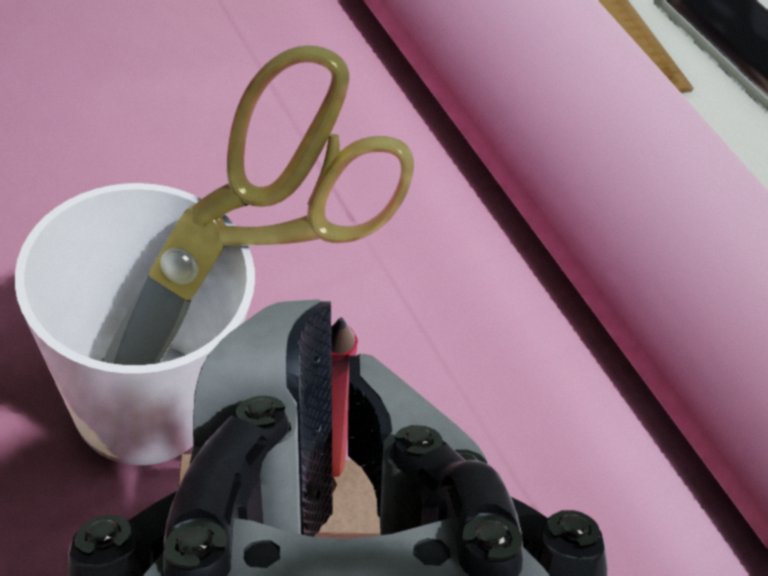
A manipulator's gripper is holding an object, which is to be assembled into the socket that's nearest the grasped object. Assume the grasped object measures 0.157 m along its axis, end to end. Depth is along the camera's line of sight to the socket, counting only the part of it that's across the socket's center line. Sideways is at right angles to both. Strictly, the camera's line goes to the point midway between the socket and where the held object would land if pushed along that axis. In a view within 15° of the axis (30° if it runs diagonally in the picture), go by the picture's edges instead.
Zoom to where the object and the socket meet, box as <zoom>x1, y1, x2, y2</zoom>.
<zoom>290, 430, 400, 540</zoom>
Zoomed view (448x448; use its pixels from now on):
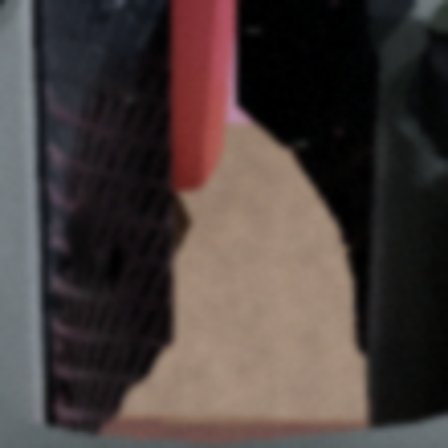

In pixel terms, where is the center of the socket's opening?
(127,220)

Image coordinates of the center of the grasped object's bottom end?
(179,151)

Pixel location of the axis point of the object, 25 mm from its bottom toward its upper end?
(181,93)

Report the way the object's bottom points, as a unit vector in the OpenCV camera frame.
[-0.07, 0.42, 0.91]

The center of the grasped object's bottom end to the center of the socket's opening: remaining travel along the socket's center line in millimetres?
3.0 mm

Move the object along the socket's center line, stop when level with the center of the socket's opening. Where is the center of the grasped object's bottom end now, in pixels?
(174,162)

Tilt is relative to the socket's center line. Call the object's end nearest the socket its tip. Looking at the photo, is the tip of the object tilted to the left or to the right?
To the right.

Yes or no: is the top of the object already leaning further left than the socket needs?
yes

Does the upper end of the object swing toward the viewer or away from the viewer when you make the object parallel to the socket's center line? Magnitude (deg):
11.8° away

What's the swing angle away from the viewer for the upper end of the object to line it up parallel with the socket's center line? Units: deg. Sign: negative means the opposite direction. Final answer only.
+11.8

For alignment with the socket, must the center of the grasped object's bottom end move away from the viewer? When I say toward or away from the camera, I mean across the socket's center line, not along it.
No

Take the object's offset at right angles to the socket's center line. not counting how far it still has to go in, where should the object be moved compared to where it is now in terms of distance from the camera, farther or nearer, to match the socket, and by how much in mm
nearer, 7.5 mm
